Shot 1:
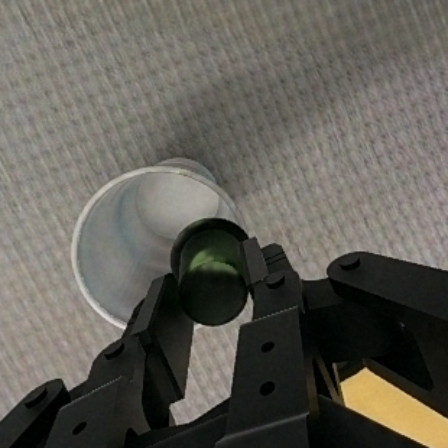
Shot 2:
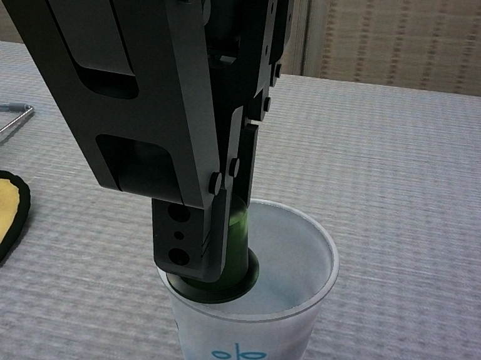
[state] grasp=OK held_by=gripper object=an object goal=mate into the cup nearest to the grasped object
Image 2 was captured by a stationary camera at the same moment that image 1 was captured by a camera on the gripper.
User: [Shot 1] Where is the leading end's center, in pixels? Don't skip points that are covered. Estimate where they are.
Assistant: (212, 258)

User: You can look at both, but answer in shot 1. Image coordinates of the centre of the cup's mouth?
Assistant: (161, 254)

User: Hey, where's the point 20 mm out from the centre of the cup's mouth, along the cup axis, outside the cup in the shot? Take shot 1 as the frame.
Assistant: (153, 277)

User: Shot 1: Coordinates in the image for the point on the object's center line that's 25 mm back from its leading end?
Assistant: (213, 289)

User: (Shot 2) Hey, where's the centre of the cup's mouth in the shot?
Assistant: (247, 248)

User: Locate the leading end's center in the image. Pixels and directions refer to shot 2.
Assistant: (212, 269)

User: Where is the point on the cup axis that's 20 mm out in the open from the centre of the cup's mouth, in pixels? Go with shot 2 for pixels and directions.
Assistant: (249, 208)

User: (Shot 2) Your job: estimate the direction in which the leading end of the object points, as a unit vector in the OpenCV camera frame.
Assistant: [-0.03, 0.85, 0.53]

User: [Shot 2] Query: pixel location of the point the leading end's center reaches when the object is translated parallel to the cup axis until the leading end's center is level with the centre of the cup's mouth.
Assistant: (212, 276)

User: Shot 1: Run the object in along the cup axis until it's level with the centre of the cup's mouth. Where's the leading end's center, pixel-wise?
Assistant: (212, 254)

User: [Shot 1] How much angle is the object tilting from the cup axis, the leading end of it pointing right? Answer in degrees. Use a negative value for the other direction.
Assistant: 0

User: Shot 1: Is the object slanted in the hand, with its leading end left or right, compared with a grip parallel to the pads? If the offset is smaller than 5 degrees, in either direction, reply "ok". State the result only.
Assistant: ok

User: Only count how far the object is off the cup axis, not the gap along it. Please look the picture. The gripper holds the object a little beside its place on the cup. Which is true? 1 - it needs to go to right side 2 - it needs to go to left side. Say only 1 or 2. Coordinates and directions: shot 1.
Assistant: 2

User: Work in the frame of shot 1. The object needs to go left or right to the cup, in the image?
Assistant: Left
